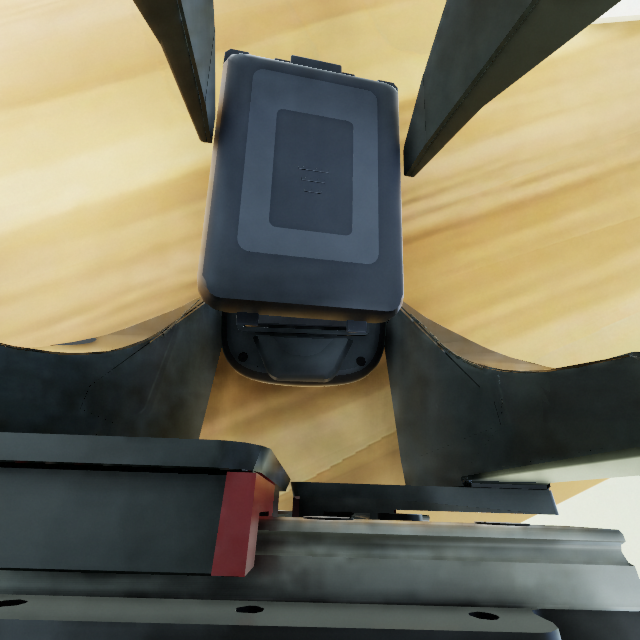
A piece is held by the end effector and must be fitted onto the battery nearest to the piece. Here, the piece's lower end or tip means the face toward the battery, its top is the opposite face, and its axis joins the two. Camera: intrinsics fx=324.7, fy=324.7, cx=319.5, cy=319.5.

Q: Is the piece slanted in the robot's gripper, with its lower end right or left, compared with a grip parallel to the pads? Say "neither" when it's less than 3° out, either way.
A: neither
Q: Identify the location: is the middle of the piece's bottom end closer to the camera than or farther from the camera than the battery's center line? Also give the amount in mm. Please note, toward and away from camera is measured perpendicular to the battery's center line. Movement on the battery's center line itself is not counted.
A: 0 mm
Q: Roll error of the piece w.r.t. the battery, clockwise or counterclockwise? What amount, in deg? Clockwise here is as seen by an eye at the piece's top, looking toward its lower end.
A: 0°
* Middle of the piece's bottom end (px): (309, 188)
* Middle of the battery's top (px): (307, 243)
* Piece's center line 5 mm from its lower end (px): (311, 178)
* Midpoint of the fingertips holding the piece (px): (313, 125)
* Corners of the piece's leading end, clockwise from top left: (224, 54), (396, 90), (402, 336), (191, 322)
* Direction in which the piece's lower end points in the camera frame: [-0.18, 0.22, 0.96]
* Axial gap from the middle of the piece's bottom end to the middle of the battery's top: 39 mm
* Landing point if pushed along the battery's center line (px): (308, 244)
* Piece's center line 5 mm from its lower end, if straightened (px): (309, 178)
